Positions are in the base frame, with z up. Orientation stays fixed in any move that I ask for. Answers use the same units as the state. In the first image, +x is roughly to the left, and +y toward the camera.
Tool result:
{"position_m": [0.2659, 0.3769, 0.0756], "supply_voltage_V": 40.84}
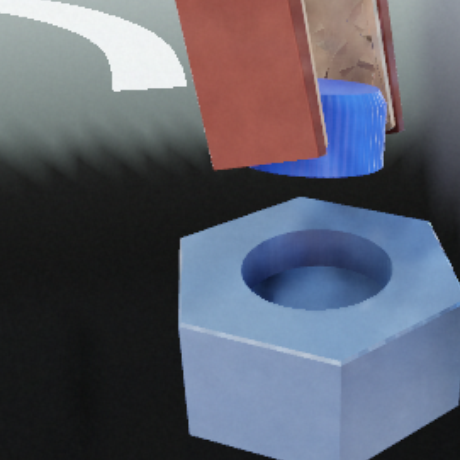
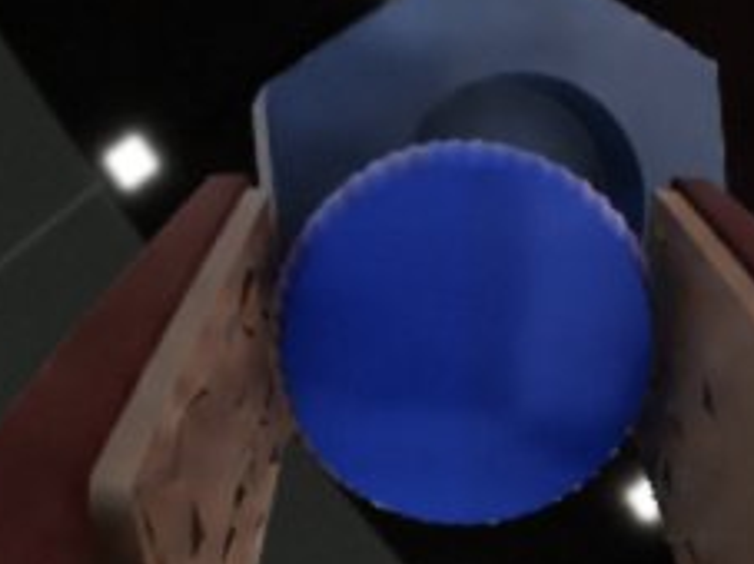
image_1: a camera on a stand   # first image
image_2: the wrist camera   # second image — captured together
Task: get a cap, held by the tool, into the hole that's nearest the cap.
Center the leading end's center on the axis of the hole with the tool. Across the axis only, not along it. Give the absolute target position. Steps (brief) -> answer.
Now at [0.2659, 0.3769, 0.0756]
Move by [-0.0029, 0.0151, 0.0000]
x: 0.2659 - 0.0029 = 0.2630
y: 0.3769 + 0.0151 = 0.3920
z: 0.0756 + 0.0000 = 0.0756
Answer: [0.2630, 0.3920, 0.0756]
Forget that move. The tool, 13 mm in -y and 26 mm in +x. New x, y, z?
[0.2919, 0.3639, 0.0756]
